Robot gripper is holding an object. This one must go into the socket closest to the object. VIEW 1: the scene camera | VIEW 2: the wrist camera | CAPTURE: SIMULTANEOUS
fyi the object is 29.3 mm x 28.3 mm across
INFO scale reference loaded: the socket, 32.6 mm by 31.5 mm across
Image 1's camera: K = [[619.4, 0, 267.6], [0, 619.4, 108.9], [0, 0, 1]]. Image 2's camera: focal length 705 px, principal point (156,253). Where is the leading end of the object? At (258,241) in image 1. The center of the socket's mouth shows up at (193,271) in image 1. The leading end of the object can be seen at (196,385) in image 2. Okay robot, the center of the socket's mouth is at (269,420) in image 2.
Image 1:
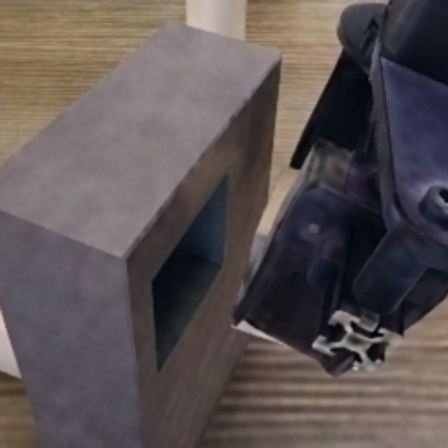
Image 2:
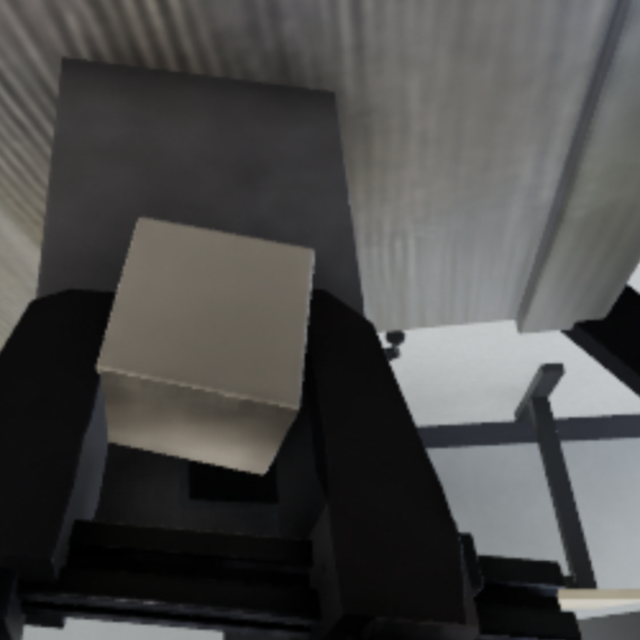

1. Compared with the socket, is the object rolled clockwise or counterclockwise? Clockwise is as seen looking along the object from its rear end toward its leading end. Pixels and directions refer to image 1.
clockwise
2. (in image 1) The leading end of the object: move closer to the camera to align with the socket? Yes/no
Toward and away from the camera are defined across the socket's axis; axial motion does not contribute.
yes
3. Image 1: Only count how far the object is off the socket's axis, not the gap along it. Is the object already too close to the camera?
No
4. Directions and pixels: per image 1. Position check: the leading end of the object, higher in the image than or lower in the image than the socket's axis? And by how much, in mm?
higher, 11.2 mm
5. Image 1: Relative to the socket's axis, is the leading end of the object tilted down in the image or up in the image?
down
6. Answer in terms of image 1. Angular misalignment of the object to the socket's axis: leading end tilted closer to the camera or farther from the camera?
closer
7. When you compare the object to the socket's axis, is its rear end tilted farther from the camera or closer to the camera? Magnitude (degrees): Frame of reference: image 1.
farther, 9 degrees
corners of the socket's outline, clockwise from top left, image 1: (227,172), (223,264), (157,374), (151,281)
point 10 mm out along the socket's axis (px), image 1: (235,287)
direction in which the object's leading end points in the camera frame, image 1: [-0.95, -0.29, 0.11]
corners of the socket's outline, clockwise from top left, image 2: (187,339), (339,350), (356,507), (188,499)
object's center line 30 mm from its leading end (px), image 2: (213,304)
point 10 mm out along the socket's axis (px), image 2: (285,405)
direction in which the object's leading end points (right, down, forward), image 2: [-0.04, 0.56, 0.83]
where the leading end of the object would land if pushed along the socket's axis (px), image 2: (186,398)
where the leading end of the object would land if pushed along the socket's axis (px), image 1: (225,229)
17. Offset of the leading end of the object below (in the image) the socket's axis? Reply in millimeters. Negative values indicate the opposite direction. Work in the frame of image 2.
-3.5
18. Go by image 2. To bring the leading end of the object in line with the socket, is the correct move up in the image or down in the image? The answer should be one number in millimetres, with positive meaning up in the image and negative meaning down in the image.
-3.5
